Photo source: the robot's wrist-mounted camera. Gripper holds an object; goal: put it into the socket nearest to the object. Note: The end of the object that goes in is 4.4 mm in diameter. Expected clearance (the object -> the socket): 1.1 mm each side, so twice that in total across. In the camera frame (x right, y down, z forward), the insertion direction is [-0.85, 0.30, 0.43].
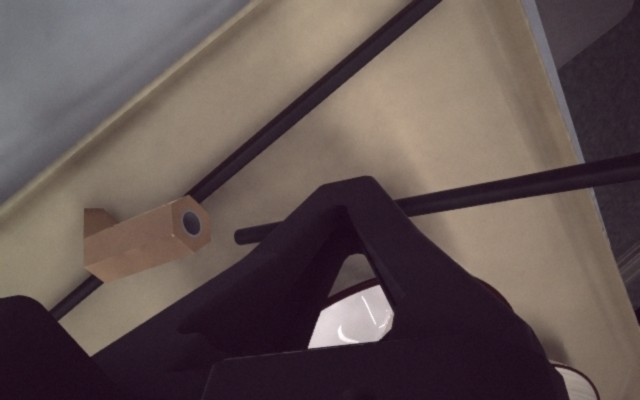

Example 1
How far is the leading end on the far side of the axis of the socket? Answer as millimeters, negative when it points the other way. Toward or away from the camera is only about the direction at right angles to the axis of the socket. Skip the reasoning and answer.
-2.8
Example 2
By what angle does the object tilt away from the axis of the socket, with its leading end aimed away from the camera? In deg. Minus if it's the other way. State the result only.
-8.2
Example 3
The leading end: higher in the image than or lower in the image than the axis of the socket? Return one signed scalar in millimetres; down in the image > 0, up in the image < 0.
7.7
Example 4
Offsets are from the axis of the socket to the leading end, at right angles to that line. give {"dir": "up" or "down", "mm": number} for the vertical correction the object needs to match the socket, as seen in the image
{"dir": "up", "mm": 7.7}
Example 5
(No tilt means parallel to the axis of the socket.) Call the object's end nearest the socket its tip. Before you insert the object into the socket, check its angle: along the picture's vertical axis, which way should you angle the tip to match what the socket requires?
Down
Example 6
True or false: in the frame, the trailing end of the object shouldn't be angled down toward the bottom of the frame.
True
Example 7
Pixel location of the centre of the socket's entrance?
(191, 223)
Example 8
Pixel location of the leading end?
(236, 237)
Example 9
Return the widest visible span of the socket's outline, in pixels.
24 px
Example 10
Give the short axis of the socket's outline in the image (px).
16 px
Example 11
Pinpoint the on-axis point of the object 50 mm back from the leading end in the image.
(429, 203)
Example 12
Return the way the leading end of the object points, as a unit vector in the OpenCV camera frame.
[-0.94, 0.18, 0.29]
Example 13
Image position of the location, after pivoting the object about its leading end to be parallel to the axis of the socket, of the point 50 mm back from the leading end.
(416, 176)
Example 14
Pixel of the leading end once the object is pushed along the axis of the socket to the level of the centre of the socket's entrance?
(195, 252)
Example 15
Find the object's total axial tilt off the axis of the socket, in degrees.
11.6°
